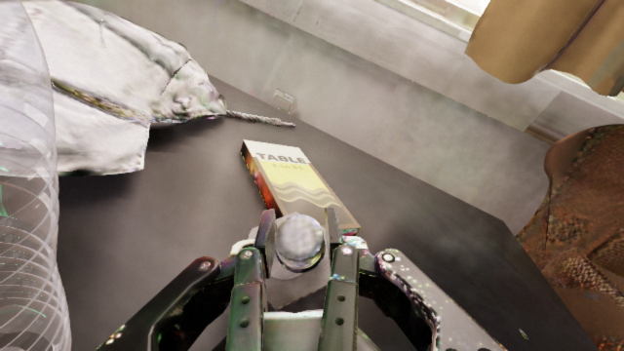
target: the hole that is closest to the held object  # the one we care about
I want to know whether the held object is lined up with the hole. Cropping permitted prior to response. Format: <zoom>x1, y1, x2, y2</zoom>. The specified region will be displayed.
<zoom>210, 180, 340, 310</zoom>
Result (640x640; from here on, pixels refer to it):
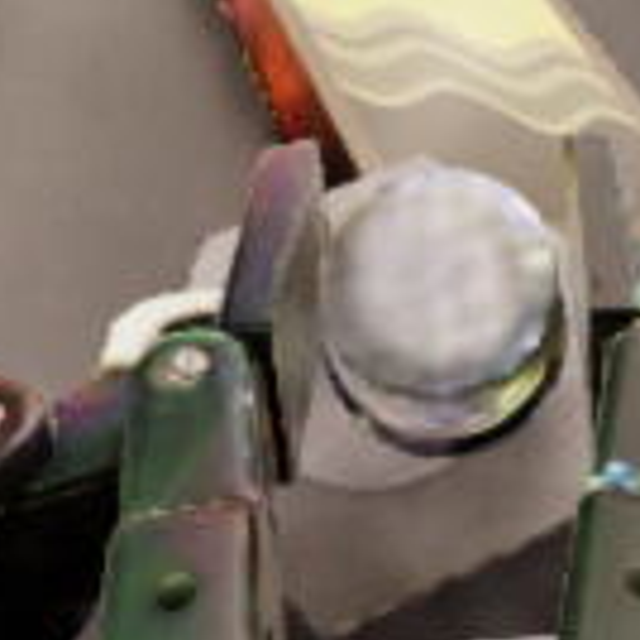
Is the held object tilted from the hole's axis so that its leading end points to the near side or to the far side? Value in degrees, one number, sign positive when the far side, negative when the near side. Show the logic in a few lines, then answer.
If it were straight, the held object would be seen about 30° from end-on
It's seen about 22° from end-on
Its tail end leans 30 - 22 = 8° to the near side, so its leading end points to the far side
Answer: 8
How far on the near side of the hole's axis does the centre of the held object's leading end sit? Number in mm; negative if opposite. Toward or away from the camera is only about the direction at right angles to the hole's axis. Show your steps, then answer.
Leading end at (445, 334), hole at (380, 361)
Gap along the axis ≈ 9.1 mm
Pushed straight in, it lands at (452, 368)
Its miss has a component of 25.5 px to the near side
Scale that way ≈ 6.64 px/mm
Offset = 25.5 / 6.64 = 3.8 mm
Answer: 3.8
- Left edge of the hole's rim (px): (253, 396)
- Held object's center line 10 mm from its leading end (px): (440, 303)
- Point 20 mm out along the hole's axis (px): (358, 282)
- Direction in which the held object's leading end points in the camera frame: [0.03, 0.61, 0.79]
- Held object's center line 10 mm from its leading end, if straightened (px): (437, 293)
